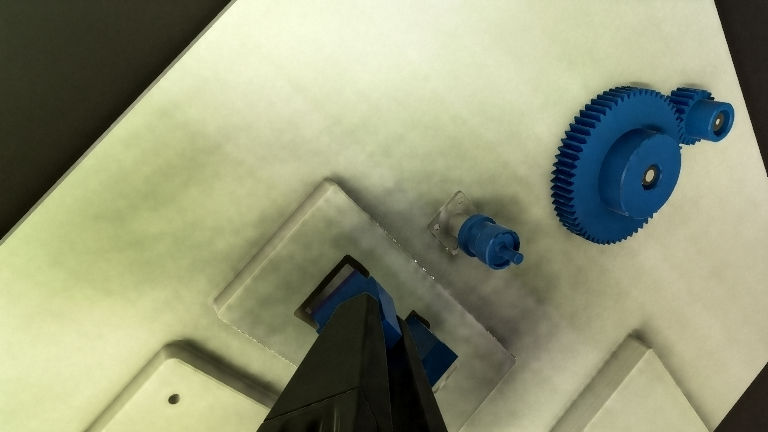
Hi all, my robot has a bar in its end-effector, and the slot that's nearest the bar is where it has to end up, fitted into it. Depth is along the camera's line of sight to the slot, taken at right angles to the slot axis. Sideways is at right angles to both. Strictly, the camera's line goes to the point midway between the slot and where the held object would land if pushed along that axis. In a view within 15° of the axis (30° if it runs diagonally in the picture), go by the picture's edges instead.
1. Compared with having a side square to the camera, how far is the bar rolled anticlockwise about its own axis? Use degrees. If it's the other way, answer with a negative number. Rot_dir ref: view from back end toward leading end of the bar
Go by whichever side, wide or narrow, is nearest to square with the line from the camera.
+2
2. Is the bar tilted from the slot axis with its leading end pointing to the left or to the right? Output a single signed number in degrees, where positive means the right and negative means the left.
-1
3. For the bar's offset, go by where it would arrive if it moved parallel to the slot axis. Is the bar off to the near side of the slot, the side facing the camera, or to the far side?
near
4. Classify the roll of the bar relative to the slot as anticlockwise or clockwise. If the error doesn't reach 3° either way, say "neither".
Clockwise
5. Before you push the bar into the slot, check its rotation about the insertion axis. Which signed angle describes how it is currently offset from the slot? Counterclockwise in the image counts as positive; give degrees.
-5°
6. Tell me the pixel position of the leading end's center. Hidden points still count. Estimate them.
x=339, y=297
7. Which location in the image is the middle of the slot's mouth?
x=333, y=293
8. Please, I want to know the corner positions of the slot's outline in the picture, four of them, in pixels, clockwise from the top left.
x=346, y=262, x=361, y=275, x=320, y=322, x=304, y=311
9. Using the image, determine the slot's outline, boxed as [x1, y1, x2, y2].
[304, 262, 361, 322]
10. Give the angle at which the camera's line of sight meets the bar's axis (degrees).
37°
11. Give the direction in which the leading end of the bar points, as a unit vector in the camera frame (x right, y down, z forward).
[-0.48, -0.32, 0.82]
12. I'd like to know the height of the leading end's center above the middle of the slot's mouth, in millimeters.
7 mm
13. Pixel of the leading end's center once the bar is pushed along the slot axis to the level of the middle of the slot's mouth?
x=329, y=287
